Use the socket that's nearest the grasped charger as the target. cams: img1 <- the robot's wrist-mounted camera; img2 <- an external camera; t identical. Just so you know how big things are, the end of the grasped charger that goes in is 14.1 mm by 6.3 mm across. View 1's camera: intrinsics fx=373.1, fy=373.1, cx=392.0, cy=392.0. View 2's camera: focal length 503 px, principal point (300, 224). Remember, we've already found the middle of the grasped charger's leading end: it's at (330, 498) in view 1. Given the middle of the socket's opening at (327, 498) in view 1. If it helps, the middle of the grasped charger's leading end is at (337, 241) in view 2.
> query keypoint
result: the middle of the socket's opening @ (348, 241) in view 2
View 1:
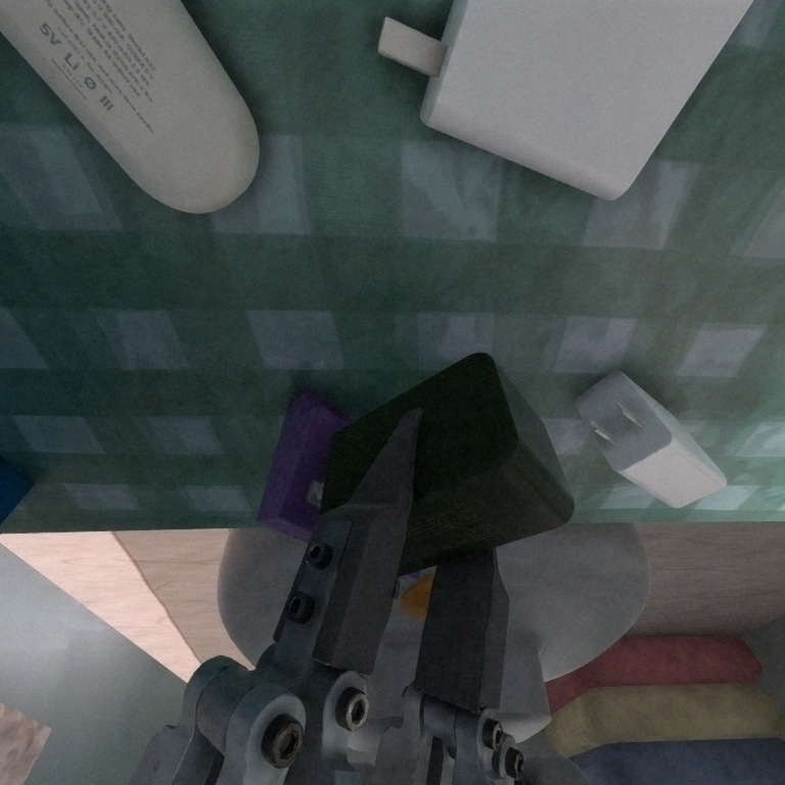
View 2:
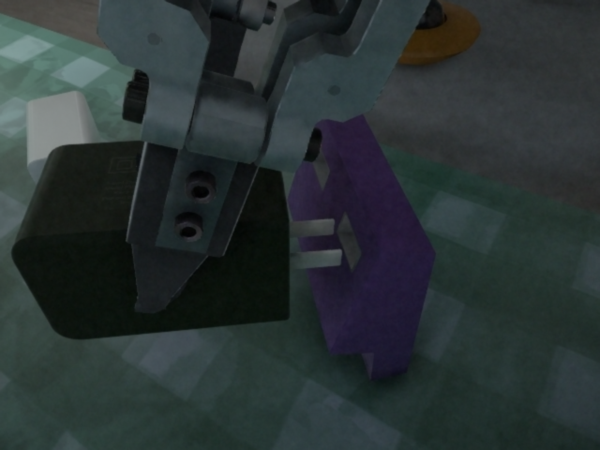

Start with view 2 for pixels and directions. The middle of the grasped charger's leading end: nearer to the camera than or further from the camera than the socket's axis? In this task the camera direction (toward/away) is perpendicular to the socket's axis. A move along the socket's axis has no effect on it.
nearer
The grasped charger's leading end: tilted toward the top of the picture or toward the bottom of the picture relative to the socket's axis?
up
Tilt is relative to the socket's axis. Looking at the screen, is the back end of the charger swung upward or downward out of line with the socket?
downward
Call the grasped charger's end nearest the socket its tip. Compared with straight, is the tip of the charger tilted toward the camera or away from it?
The tip is tilted 13.2° toward the camera.
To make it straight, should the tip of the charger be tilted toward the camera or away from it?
The tip should be tilted 13.2° away from the camera.
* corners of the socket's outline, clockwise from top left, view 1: (314, 480), (345, 497), (339, 516), (307, 500)
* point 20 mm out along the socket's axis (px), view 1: (360, 491)
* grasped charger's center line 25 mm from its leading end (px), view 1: (381, 475)
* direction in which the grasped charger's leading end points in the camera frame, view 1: [-0.78, 0.45, 0.43]
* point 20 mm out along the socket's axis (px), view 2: (285, 239)
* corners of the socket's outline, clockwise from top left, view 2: (345, 213), (360, 251), (351, 270), (337, 232)
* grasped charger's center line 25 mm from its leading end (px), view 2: (253, 248)
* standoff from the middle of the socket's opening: 4.3 mm
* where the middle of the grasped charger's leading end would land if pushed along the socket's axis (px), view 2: (350, 241)
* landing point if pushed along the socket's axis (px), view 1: (323, 500)
